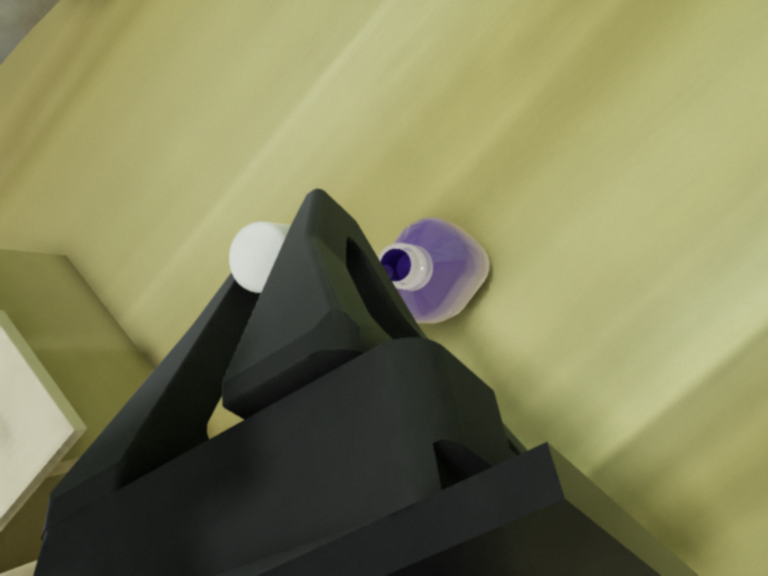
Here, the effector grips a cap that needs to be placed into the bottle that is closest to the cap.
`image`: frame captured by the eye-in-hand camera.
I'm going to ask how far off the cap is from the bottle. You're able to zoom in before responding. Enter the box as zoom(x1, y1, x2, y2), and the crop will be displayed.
zoom(340, 220, 440, 320)
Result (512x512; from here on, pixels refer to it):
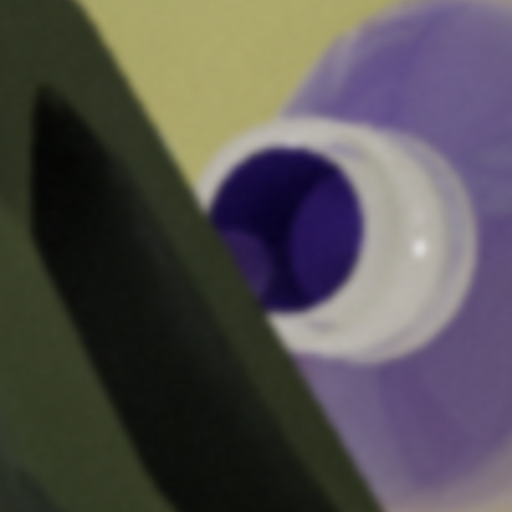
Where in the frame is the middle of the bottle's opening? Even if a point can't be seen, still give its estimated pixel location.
(283, 230)
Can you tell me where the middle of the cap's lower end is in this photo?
(248, 269)
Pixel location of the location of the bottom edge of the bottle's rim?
(270, 311)
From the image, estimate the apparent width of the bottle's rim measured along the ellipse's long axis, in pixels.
164
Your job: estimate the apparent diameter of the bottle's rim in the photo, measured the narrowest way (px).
151
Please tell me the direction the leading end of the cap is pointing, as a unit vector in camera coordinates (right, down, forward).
[0.38, 0.03, 0.92]
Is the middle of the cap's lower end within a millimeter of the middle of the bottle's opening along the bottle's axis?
yes
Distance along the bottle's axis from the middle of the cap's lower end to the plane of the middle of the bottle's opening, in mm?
0.5 mm
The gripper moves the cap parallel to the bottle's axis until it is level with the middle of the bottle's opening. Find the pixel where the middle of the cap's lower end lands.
(251, 270)
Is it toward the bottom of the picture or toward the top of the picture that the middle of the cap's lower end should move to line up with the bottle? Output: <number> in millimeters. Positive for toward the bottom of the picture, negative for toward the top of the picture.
-2.5
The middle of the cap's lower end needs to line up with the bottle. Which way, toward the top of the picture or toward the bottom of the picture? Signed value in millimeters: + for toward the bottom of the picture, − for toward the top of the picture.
-2.5
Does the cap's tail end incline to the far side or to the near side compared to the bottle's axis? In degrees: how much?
Hard to tell from this view: somewhere between 19° to the near side and 26° to the far side. I'd look again from closer, or from another side.
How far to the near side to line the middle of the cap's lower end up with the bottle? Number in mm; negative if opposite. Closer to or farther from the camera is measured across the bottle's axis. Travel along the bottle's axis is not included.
1.5
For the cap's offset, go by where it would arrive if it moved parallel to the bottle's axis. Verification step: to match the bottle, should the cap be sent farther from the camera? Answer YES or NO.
NO
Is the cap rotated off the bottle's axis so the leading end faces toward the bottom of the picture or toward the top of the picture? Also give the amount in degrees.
Unclear from this view: somewhere between 32° up and 14° down. A closer look or another angle would help.
